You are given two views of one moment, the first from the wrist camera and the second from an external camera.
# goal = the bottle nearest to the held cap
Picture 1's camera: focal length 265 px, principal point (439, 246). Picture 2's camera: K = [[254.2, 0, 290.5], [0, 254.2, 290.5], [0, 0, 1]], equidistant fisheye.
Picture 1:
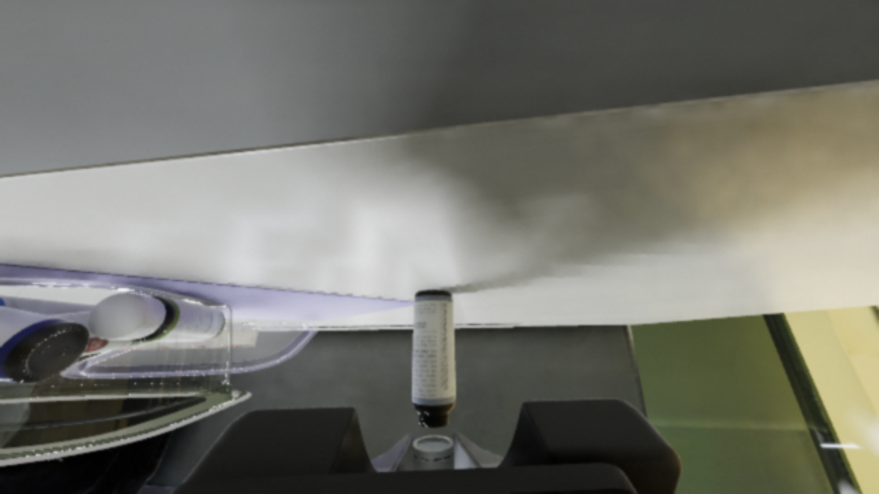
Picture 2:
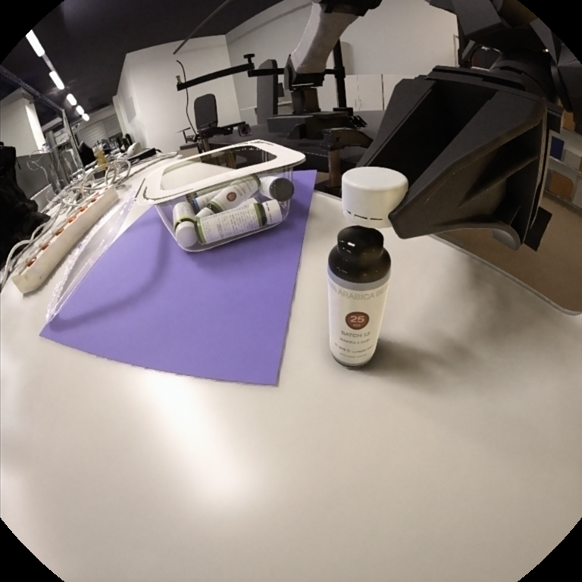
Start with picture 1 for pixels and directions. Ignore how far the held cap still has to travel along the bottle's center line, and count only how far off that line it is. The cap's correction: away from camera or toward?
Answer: Away from the camera.

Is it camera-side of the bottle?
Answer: Yes.
